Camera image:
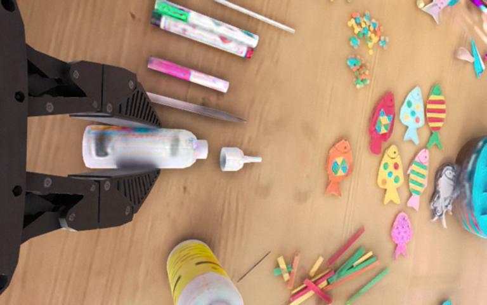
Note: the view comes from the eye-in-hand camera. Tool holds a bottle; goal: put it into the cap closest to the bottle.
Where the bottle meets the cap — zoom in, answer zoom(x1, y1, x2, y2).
zoom(140, 80, 250, 190)
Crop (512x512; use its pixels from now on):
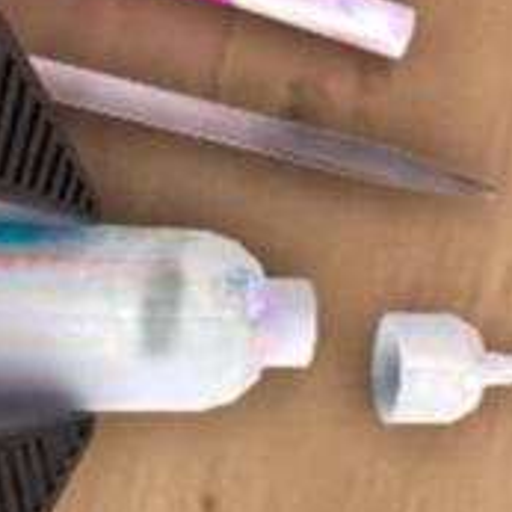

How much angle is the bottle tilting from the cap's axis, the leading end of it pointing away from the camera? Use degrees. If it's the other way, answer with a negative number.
0
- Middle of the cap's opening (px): (387, 367)
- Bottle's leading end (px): (305, 323)
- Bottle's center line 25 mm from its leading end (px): (161, 319)
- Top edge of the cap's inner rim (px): (388, 320)
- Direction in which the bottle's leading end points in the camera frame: [0.93, 0.02, 0.37]
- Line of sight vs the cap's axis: 73°
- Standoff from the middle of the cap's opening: 14.8 mm
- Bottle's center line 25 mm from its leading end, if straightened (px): (161, 319)
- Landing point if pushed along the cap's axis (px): (385, 325)
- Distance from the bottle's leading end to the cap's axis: 7.8 mm
